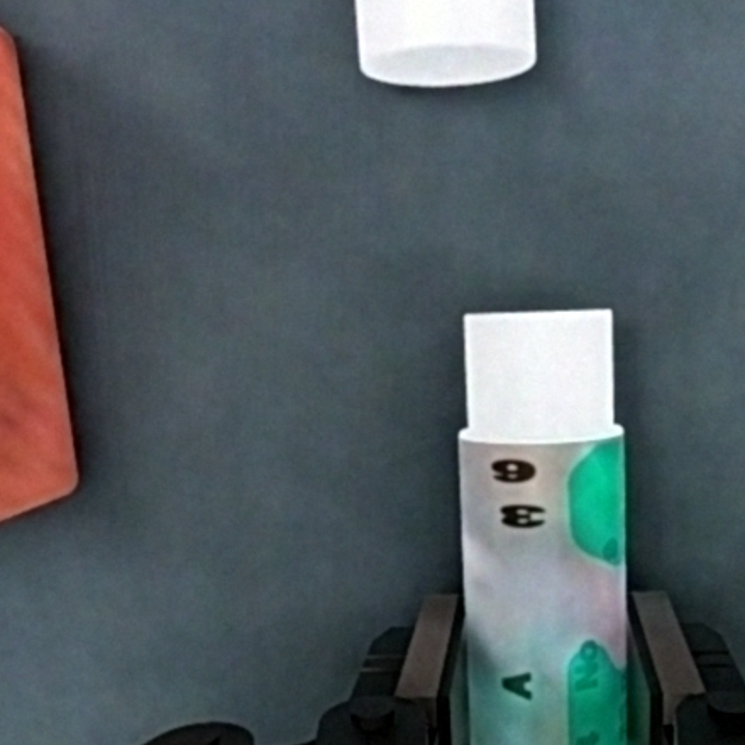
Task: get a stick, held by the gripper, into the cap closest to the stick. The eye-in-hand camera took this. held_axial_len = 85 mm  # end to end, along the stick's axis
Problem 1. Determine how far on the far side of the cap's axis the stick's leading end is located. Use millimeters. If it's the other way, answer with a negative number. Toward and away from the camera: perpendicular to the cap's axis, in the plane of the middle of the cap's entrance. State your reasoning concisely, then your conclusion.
Leading end at (537, 312), cap at (448, 66)
Gap along the axis ≈ 33.3 mm
Pushed straight in, it lands at (526, 57)
Its miss has a component of 4.1 px towards the camera
Scale that way ≈ 1.83 px/mm
Offset = 4.1 / 1.83 = 2.2 mm
Answer: -2.2
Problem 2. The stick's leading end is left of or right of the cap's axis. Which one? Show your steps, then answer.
Leading end at (537, 312), cap at (448, 66)
Gap along the axis ≈ 33.3 mm
Pushed straight in, it lands at (526, 57)
Its miss has a component of 78.2 px right
Scale that way ≈ 7.48 px/mm
Offset = 78.2 / 7.48 = 10.5 mm
Answer: Right
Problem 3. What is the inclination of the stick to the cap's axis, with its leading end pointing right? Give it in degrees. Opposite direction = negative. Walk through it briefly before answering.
Leading end at (537, 312)
50 mm back along its center line: (546, 658)
If it were straight, that would be at (553, 658)
The difference has a component of 6.6 px left
At about 6.84 px/mm, that's 6.6 / 6.84 = 1.0 mm
Its tail end leans asin(1.0 / 50) = 1° that way, so its leading end points right
Answer: 1
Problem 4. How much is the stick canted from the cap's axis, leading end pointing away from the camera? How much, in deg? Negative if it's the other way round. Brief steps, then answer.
Leading end at (537, 312)
50 mm back along its center line: (546, 658)
If it were straight, that would be at (553, 658)
The difference has a component of 0.3 px away from the camera
At about 2.28 px/mm, that's 0.3 / 2.28 = 0.1 mm
Its tail end leans asin(0.1 / 50) = 0° that way
Answer: 0
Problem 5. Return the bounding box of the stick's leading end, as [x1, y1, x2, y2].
[464, 309, 610, 314]
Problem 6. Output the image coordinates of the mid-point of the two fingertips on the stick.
(546, 671)
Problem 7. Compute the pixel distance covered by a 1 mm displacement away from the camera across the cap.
1.8
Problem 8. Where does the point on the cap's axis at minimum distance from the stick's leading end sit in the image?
(462, 316)
